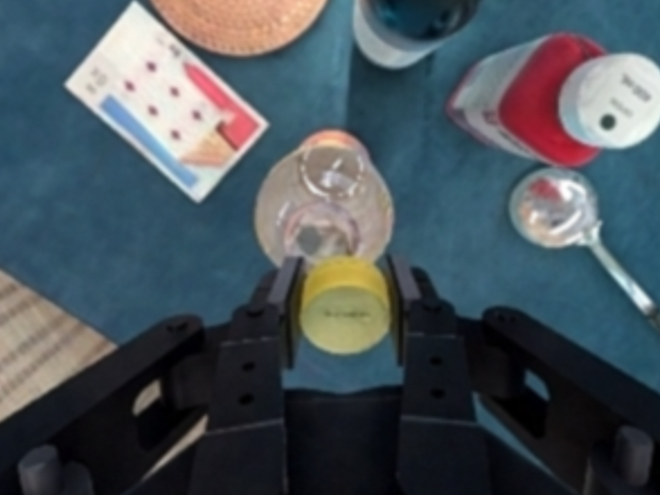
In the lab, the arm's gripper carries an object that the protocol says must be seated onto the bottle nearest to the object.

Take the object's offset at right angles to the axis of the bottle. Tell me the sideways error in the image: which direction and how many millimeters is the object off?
Right, 10.8 mm

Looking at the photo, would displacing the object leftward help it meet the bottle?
Yes

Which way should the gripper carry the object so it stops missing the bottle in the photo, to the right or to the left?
It should carry it to the left.

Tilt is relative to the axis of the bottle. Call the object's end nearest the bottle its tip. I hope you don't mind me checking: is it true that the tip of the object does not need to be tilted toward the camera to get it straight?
Yes

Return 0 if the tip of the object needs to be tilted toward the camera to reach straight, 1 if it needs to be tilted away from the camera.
1

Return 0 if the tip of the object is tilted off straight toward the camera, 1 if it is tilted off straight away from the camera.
0

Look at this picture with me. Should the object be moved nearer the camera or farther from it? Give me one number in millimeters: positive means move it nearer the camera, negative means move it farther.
+12.2 mm

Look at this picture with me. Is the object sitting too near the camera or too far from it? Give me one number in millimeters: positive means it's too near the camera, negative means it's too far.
-12.2 mm

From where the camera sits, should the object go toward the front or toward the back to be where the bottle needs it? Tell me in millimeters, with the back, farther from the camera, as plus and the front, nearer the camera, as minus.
-12.2 mm
